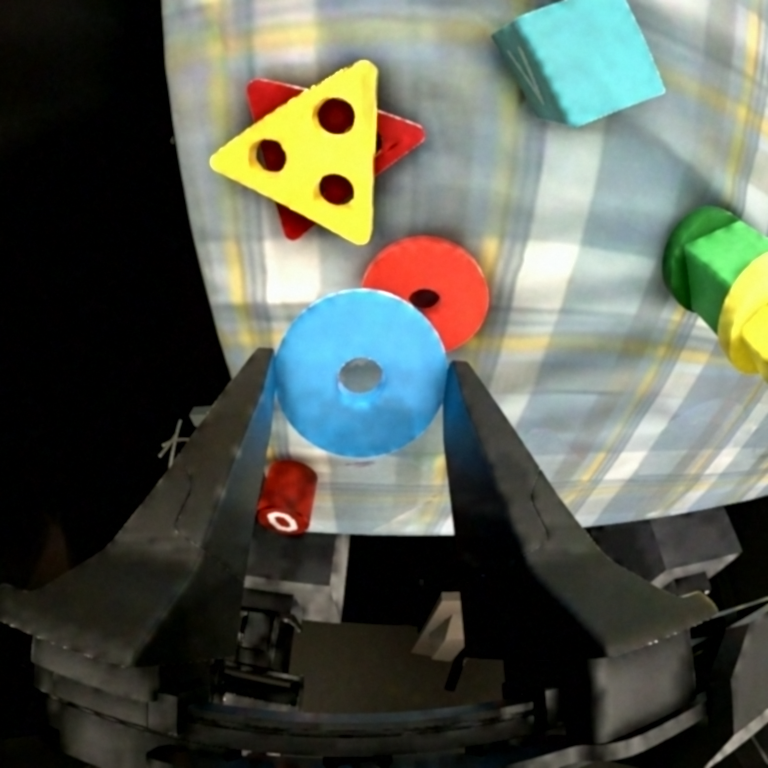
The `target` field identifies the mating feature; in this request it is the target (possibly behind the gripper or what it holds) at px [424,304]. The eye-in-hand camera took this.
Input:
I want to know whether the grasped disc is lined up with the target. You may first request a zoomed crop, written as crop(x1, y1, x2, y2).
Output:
crop(210, 190, 600, 580)
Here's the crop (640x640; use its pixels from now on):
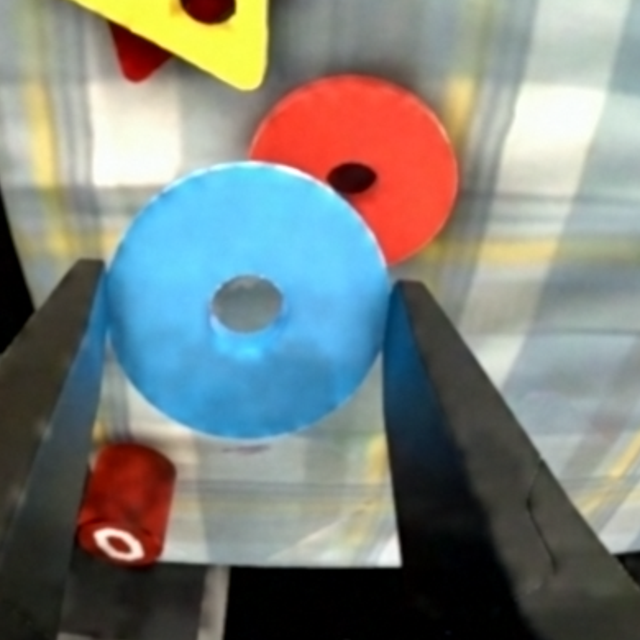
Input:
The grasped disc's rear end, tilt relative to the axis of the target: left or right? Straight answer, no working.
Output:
right
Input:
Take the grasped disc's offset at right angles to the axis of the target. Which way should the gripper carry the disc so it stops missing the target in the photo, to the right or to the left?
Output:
It should carry it to the right.
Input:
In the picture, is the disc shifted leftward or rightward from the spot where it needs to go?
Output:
It's shifted leftward.
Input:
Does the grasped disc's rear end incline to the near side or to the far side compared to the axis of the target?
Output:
near side
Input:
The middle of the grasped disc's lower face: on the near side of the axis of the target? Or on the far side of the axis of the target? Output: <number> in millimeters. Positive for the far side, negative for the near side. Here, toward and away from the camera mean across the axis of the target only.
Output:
0.3
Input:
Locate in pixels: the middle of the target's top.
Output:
(351, 187)
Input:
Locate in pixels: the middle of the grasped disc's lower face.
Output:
(246, 298)
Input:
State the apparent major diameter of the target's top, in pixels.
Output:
211
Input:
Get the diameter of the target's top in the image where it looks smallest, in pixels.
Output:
183
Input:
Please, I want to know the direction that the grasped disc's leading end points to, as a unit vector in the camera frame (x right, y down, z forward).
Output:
[-0.09, -0.32, 0.94]
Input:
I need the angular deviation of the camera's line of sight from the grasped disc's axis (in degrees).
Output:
17
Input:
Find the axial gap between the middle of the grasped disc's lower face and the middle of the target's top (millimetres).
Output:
37.2
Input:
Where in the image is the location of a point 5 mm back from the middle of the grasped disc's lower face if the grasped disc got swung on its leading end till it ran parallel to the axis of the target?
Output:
(243, 318)
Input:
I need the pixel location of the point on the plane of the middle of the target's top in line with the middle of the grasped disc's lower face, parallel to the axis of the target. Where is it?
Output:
(263, 185)
